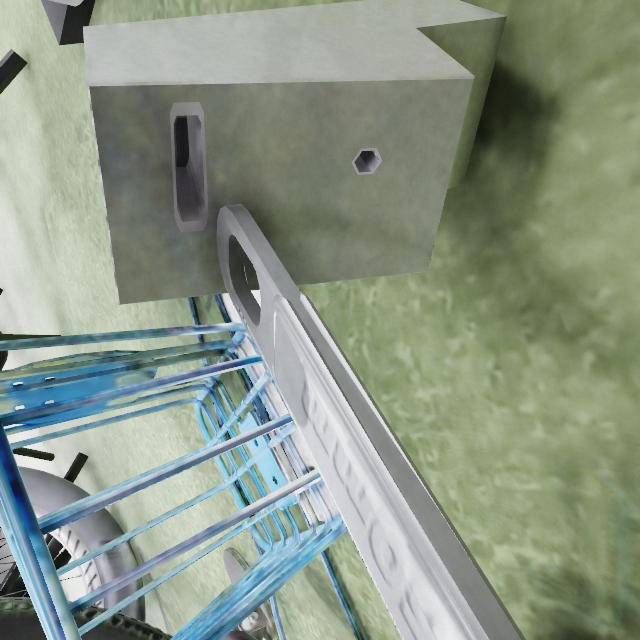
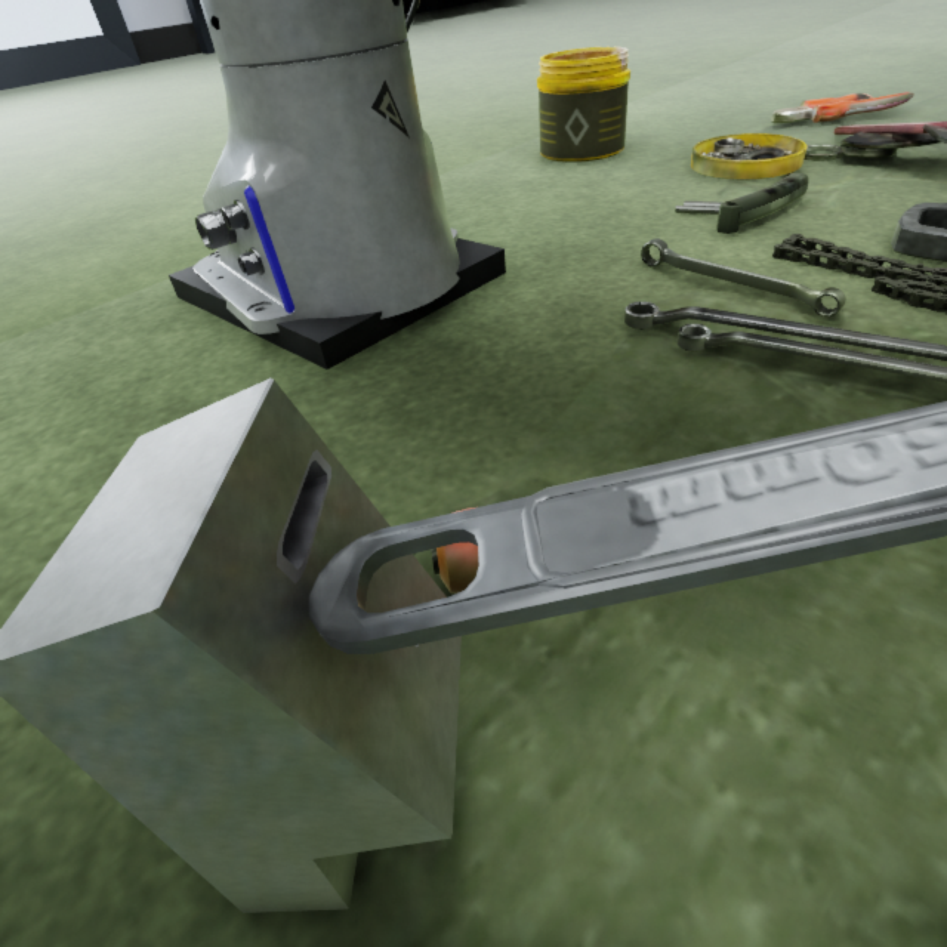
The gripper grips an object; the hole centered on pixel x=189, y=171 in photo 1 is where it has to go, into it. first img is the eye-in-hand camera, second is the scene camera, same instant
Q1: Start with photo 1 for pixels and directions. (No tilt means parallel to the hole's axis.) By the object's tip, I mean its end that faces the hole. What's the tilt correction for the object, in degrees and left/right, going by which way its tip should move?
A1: 7° right

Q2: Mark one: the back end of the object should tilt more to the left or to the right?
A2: left

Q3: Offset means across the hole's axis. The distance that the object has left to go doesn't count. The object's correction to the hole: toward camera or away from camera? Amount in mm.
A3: Toward camera, 17.1 mm.

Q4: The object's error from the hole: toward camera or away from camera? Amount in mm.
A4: Away from camera, 17.1 mm.
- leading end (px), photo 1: (224, 231)
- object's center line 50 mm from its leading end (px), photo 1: (304, 372)
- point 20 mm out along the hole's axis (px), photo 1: (203, 219)
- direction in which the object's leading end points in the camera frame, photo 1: [-0.40, -0.61, 0.69]
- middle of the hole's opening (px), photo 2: (307, 510)
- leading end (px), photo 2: (314, 600)
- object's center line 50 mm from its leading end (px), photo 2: (598, 539)
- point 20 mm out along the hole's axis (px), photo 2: (399, 477)
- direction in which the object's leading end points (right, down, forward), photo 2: [-0.95, 0.23, 0.21]
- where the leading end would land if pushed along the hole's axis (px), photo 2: (311, 601)
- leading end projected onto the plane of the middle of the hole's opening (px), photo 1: (223, 230)

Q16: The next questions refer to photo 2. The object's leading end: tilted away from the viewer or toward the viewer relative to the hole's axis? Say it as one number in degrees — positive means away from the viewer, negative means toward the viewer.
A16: -5

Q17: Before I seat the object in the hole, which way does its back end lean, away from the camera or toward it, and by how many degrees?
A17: Away from the camera, by 5 degrees.

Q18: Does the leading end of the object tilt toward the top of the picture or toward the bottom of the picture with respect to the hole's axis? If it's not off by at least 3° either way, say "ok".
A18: up

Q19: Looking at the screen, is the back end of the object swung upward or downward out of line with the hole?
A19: downward
